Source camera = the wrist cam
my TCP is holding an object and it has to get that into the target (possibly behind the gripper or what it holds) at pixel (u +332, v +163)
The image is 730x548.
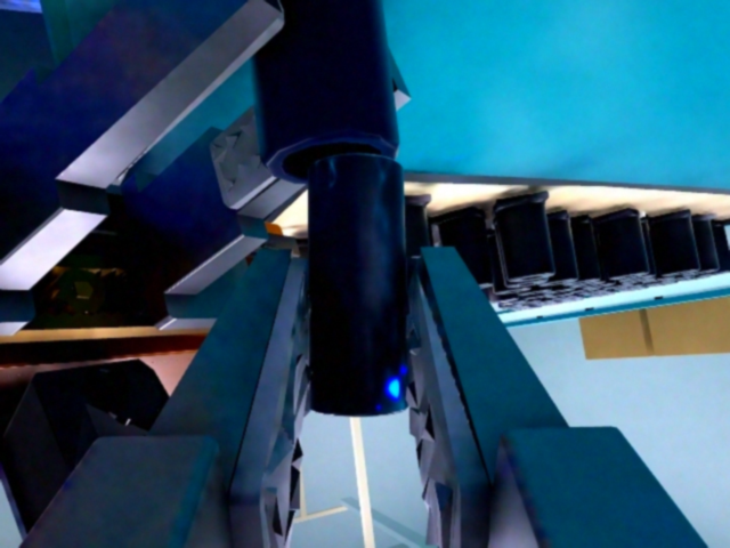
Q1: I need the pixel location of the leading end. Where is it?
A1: [355, 168]
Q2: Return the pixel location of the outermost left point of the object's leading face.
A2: [307, 168]
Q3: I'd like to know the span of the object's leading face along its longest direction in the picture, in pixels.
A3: 96
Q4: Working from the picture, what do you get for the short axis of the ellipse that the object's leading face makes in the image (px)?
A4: 30
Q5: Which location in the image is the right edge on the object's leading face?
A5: [403, 167]
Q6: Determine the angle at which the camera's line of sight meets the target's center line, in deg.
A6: 69
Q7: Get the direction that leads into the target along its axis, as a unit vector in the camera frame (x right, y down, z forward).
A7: [-0.12, -0.98, 0.15]
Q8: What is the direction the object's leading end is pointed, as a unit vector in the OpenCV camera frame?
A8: [-0.02, -0.99, 0.11]
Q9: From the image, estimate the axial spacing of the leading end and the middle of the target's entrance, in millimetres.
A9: 2
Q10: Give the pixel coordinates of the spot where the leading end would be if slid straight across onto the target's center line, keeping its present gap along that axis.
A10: [333, 178]
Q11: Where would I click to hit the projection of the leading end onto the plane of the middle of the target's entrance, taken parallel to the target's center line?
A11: [353, 152]
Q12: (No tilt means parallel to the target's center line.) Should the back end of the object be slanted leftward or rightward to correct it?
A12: It should be slanted rightward.
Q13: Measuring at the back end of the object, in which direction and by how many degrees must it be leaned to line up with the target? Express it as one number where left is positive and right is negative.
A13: -6°
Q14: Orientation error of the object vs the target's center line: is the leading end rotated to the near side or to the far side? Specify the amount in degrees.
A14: 2° to the near side
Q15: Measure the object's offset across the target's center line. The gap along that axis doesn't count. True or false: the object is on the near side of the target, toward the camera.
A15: True
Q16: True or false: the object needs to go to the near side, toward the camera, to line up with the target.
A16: False
